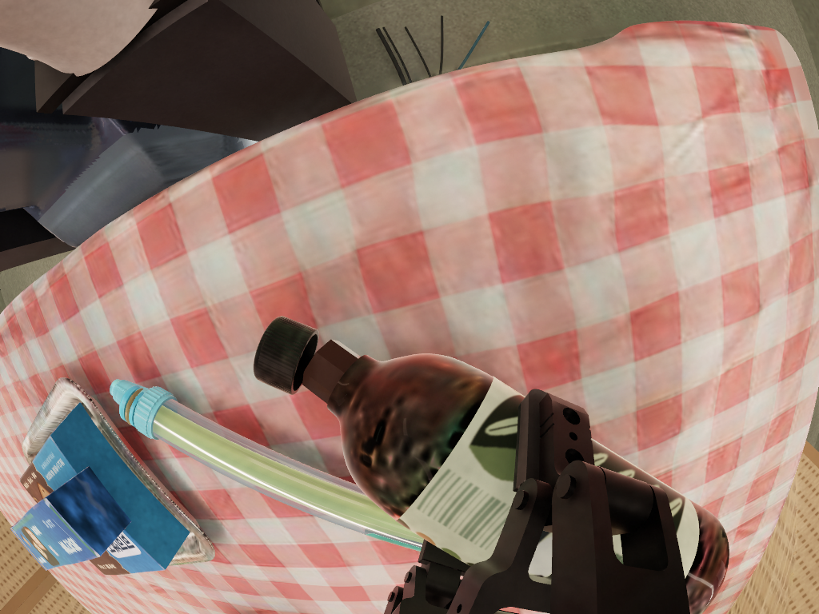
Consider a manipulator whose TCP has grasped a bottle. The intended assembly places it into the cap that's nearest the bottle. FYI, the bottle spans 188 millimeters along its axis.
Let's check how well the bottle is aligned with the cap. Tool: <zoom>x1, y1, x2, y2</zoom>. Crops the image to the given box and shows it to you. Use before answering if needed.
<zoom>270, 230, 580, 540</zoom>
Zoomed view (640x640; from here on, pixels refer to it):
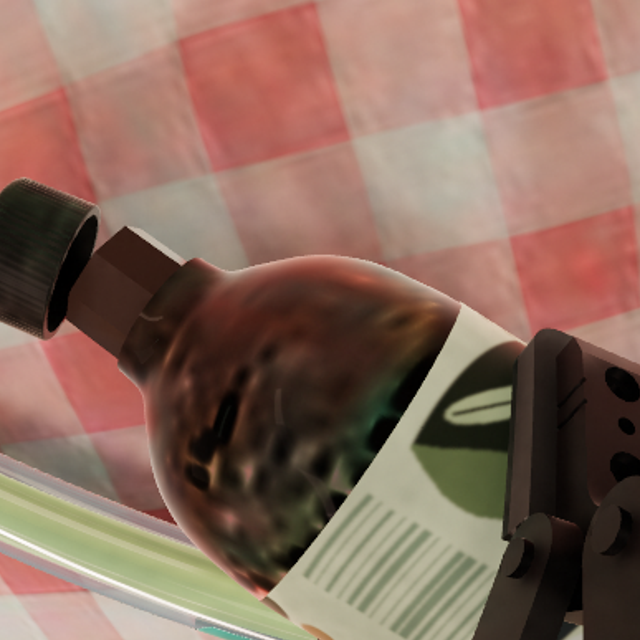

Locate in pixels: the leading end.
[103, 273]

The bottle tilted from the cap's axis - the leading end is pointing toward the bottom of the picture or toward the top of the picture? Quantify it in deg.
14 degrees up

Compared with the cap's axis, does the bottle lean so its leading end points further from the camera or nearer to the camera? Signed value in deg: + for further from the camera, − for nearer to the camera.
10

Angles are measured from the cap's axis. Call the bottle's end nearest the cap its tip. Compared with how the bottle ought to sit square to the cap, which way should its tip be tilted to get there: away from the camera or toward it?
Toward it

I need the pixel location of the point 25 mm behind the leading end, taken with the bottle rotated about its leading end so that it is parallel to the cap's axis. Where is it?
[223, 319]

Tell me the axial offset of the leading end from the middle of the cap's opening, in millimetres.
5.7

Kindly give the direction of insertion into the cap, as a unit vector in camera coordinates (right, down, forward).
[-0.94, -0.35, -0.01]

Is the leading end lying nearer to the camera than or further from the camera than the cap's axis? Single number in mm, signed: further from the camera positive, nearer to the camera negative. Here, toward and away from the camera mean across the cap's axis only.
0.2

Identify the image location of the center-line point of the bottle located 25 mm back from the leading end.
[206, 347]

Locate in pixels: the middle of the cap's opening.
[72, 274]

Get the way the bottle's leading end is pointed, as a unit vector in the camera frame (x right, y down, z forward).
[-0.82, -0.52, 0.22]

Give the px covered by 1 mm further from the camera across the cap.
1.0

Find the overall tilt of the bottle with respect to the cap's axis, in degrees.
18
